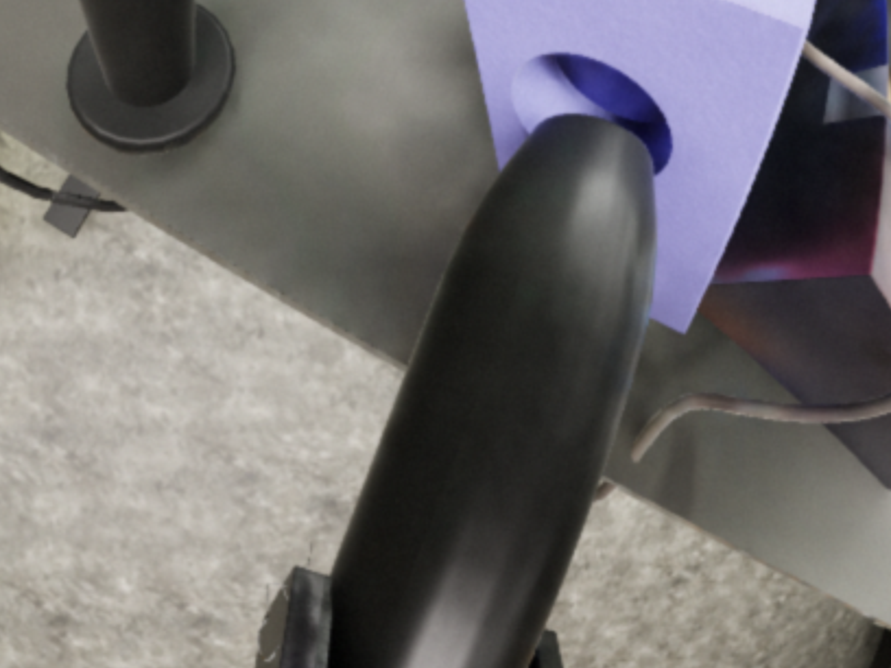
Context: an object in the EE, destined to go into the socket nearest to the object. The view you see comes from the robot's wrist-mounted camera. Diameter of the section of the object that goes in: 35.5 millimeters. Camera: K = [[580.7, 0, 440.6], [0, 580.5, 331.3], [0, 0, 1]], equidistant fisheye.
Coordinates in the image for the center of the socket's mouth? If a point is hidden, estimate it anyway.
[589, 122]
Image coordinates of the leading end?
[594, 146]
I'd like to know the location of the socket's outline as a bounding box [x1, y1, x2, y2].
[511, 53, 672, 182]
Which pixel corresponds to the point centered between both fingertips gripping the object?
[408, 625]
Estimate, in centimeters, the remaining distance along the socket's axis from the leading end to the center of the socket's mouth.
0.79 cm
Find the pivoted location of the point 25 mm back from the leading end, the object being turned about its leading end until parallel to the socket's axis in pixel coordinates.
[539, 240]
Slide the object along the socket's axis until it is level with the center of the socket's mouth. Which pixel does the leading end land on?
[608, 121]
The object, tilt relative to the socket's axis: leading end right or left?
Left
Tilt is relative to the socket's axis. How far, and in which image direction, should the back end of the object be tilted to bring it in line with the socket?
11° to the left
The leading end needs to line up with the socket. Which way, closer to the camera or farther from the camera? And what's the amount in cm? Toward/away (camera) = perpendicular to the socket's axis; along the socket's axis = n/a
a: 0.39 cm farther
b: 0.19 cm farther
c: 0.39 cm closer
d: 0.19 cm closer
a
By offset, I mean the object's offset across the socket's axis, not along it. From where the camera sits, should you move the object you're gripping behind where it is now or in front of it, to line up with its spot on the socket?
Behind
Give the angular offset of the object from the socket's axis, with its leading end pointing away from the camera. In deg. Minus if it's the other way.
-4
